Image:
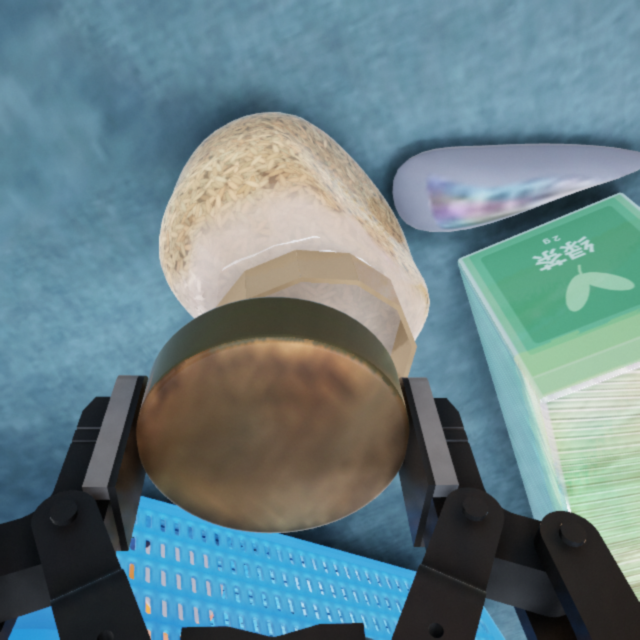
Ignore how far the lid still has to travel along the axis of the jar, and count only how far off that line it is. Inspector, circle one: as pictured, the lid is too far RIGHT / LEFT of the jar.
Left

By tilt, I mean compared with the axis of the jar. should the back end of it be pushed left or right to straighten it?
right

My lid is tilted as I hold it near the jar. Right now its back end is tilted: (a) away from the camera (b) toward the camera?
b

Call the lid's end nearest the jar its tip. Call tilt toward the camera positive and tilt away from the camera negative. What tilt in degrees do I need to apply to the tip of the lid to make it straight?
+3°

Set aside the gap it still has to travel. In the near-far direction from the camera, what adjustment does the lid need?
Move it farther from the camera.

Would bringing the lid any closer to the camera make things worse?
Yes

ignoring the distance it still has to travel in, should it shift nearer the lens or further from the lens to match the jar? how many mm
further from the lens, 1.6 mm
